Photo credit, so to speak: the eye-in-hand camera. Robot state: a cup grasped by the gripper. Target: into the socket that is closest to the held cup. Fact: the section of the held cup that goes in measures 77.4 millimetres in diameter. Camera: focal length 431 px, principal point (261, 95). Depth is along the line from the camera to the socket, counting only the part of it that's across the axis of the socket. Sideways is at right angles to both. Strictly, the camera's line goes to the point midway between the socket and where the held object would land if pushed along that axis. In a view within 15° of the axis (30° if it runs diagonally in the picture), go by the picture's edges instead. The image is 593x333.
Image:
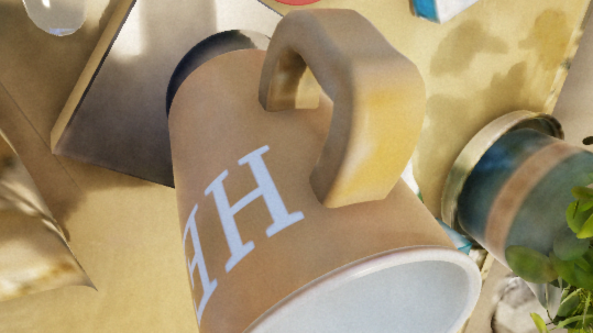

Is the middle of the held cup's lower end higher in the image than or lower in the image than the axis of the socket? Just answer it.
lower
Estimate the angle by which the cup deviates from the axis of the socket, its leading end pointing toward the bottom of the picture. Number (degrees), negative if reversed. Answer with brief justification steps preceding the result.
Leading end at (239, 109)
50 mm back along its center line: (270, 175)
If it were straight, that would be at (283, 154)
The difference has a component of 23.7 px toward the bottom of the picture
At about 2.29 px/mm, that's 23.7 / 2.29 = 10.3 mm
Its rear end leans asin(10.3 / 50) = 12° that way, so its leading end points toward the top of the picture
=> -12
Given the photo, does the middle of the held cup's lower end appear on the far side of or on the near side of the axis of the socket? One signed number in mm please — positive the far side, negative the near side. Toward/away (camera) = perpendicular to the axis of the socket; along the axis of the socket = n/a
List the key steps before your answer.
Leading end at (239, 109), socket at (234, 96)
Gap along the axis ≈ 17.9 mm
Pushed straight in, it lands at (227, 97)
Its miss has a component of 4.1 px to the near side
Scale that way ≈ 1.51 px/mm
Offset = 4.1 / 1.51 = 2.7 mm
=> -2.7
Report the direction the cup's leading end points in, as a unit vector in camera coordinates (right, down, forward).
[-0.32, -0.55, 0.77]
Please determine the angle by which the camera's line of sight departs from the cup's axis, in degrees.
40°
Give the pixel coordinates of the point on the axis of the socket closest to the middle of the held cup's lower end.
(246, 108)
